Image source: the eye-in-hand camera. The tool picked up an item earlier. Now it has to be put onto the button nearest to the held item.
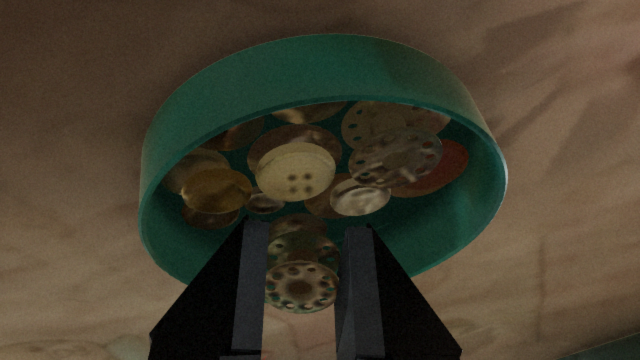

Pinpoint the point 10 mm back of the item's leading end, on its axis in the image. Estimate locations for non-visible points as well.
(302, 285)
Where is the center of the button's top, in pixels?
(296, 236)
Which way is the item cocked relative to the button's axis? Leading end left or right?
right
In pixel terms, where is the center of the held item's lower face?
(302, 257)
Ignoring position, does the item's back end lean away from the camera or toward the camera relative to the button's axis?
toward
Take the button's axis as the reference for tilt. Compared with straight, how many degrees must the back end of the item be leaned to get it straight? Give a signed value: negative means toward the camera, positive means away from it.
+14°
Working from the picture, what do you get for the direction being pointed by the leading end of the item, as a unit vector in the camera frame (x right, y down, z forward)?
[-0.02, -0.64, 0.77]
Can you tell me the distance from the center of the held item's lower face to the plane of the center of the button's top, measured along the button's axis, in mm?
7.9
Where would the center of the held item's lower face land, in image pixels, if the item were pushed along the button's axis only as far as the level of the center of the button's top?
(298, 232)
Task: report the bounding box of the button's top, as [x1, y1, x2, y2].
[264, 218, 327, 252]
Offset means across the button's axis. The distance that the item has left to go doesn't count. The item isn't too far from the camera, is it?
No, it isn't.
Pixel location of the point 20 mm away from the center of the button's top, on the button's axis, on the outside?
(306, 300)
